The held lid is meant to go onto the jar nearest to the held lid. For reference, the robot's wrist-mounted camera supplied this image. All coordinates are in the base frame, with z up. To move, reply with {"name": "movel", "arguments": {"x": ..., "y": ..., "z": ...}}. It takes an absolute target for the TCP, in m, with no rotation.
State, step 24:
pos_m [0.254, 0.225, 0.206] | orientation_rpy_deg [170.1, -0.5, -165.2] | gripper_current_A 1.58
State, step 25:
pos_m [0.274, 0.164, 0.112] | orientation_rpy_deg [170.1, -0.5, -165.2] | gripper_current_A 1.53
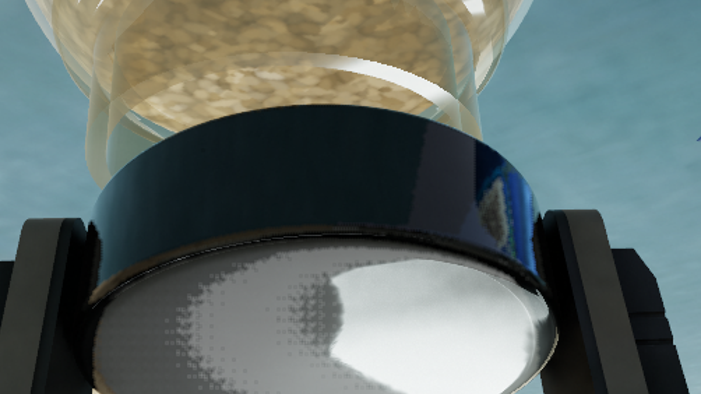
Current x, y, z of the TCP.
[0.274, 0.164, 0.112]

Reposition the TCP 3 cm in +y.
{"name": "movel", "arguments": {"x": 0.274, "y": 0.194, "z": 0.112}}
